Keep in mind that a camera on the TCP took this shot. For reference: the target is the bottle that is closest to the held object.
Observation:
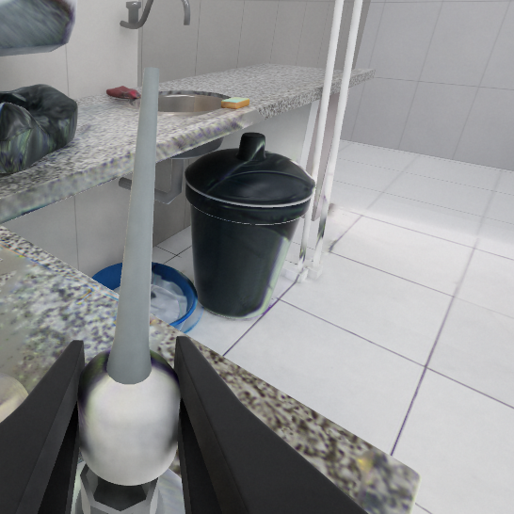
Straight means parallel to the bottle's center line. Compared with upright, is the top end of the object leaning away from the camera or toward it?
away

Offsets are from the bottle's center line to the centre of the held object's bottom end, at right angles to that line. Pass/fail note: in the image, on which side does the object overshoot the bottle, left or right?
Right

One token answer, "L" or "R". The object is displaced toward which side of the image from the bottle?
R

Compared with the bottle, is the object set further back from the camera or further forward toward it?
Further back

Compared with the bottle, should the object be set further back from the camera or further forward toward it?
Further forward
